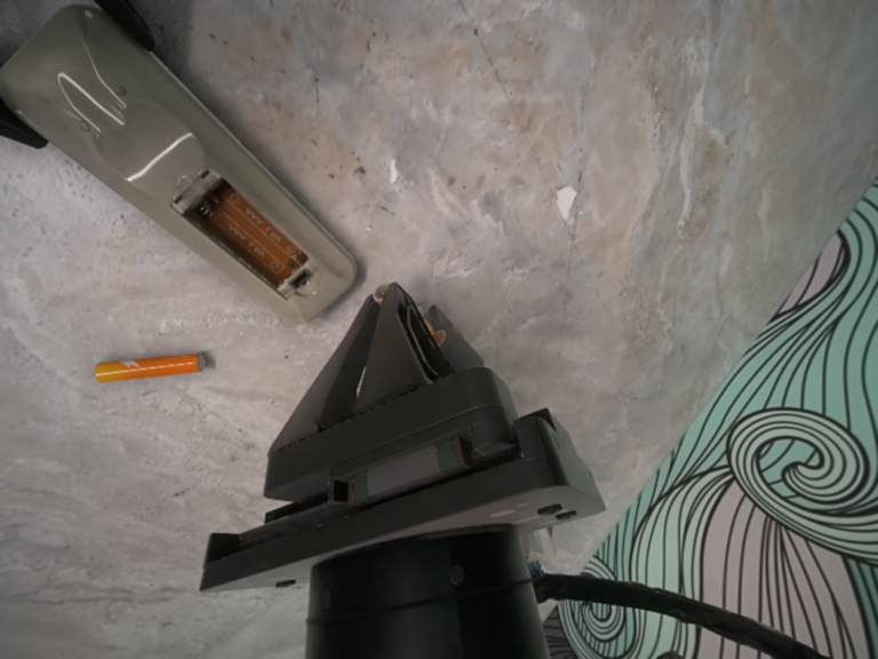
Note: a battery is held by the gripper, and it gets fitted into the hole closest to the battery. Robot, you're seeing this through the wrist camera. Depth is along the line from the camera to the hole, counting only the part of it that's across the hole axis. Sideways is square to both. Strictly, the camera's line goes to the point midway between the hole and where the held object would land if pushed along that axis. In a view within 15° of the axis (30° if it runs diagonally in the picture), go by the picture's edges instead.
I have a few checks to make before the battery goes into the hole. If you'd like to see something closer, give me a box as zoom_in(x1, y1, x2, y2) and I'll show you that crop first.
zoom_in(360, 290, 480, 410)
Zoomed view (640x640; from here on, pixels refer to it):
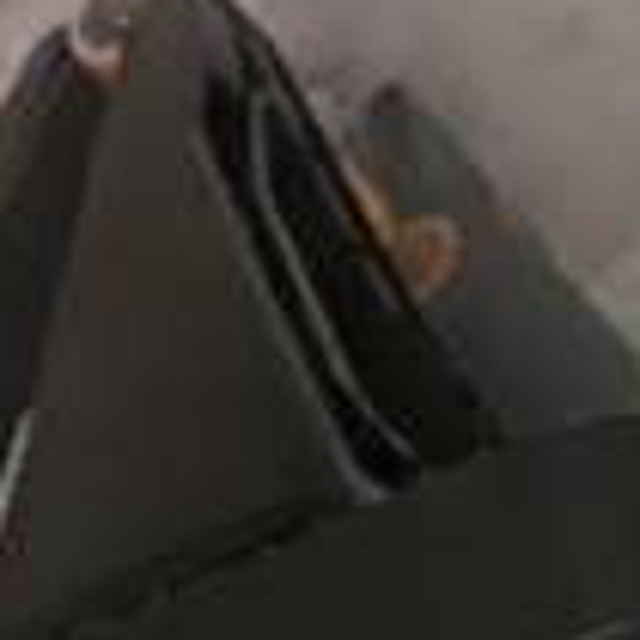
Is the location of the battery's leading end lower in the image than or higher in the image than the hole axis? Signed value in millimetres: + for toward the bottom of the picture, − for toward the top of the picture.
2.1
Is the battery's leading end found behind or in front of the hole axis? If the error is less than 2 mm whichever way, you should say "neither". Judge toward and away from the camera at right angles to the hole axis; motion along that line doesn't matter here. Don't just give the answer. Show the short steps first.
Leading end at (351, 240), hole at (406, 265)
Gap along the axis ≈ 7.0 mm
Pushed straight in, it lands at (391, 279)
Its miss has a component of 0.4 px away from the viewer
Scale that way ≈ 5.2 px/mm
Offset = 0.4 / 5.2 = 0.1 mm
=> neither
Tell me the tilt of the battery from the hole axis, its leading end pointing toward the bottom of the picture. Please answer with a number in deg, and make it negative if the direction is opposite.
0
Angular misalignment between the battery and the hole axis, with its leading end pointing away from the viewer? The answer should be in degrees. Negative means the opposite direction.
18
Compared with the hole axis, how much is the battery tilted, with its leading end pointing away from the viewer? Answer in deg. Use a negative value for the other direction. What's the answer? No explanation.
18
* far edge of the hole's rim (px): (385, 245)
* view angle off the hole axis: 57 degrees
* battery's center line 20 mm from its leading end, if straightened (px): (226, 117)
